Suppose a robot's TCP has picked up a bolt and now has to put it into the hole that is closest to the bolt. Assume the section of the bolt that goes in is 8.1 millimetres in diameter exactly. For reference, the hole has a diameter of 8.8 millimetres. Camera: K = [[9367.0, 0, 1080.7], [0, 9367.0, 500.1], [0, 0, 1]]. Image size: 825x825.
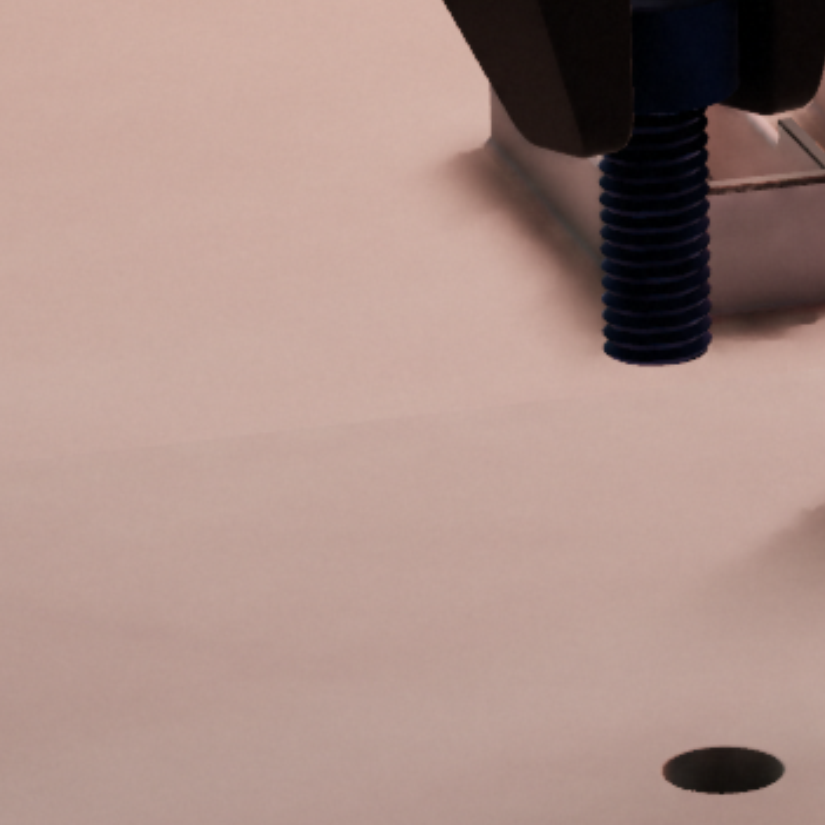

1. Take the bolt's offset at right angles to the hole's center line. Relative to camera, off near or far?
Far

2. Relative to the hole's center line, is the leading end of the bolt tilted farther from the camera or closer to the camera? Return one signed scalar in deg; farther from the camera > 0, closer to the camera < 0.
0
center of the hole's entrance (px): x=723, y=769
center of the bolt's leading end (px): x=657, y=349
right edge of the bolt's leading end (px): x=712, y=348
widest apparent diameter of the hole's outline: 120 px
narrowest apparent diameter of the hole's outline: 46 px
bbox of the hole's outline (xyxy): [663, 746, 782, 792]
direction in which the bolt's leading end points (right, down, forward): [0.00, 0.93, 0.36]
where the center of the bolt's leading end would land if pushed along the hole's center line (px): x=664, y=751
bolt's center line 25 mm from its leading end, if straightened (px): x=652, y=28
